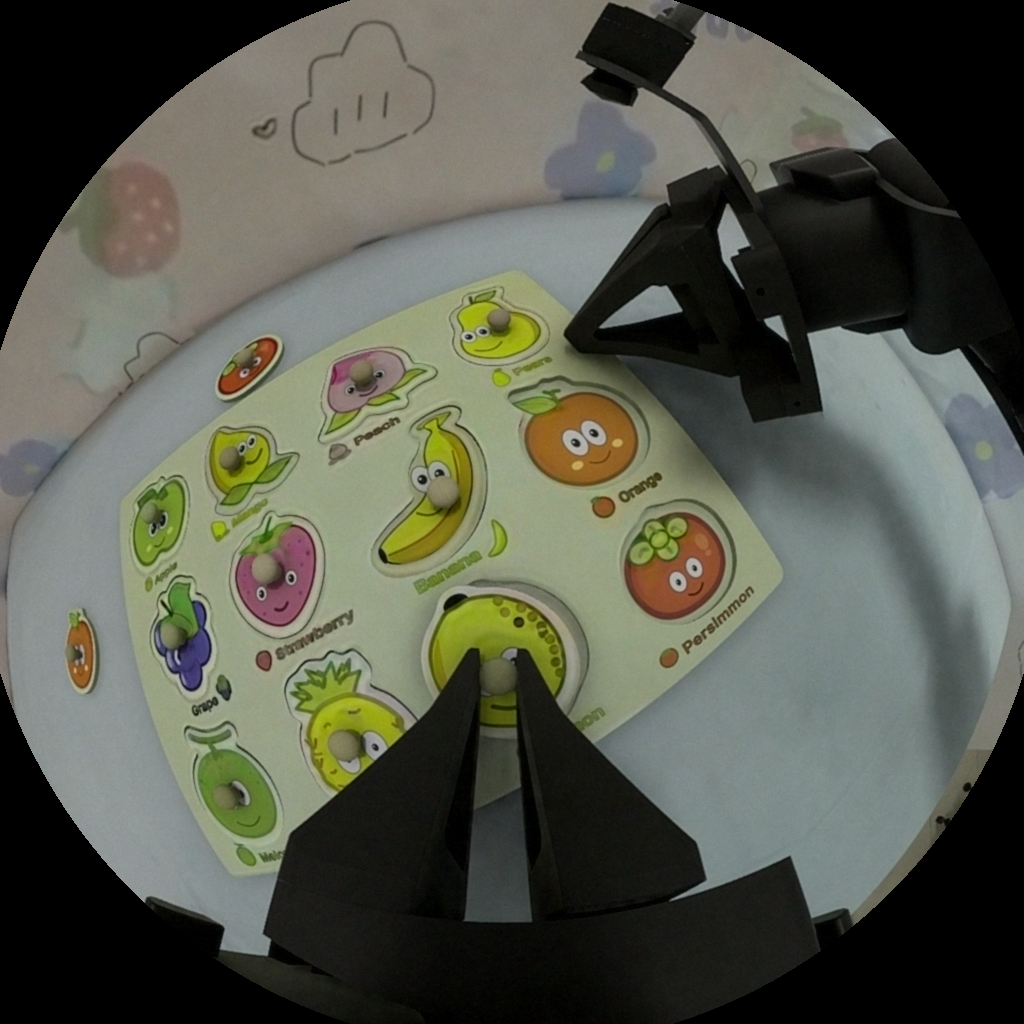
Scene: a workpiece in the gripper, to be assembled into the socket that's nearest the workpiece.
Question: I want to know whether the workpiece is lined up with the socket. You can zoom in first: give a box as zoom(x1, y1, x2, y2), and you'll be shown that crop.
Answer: zoom(360, 510, 660, 810)
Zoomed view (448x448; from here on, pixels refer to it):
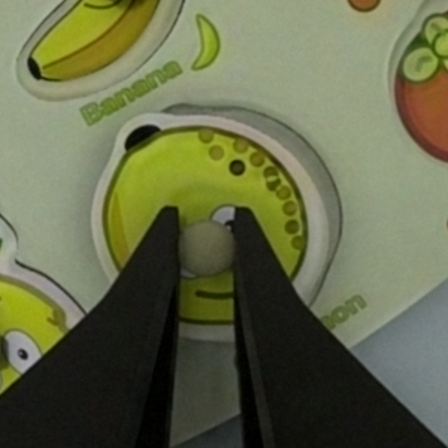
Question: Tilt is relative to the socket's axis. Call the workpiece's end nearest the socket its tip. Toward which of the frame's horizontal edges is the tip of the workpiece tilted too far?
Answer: Toward the top edge
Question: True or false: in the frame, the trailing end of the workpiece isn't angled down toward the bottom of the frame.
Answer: False
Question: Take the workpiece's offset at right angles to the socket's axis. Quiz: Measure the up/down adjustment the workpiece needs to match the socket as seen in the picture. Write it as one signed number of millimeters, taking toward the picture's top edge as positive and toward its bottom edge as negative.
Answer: +3 mm
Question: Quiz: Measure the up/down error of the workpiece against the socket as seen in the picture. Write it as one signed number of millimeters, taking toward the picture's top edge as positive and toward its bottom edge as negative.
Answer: -3 mm
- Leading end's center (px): (208, 231)
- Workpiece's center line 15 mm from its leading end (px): (207, 251)
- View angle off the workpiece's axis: 15°
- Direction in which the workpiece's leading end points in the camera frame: [-0.01, 0.14, 0.99]
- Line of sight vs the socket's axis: 2°
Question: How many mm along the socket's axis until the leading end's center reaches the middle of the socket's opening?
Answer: Can't tell exactly when looking along the axis: probably 0 to 10 mm. A look from the side would settle it.
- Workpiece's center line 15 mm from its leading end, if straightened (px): (206, 235)
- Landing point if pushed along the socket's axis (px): (209, 229)
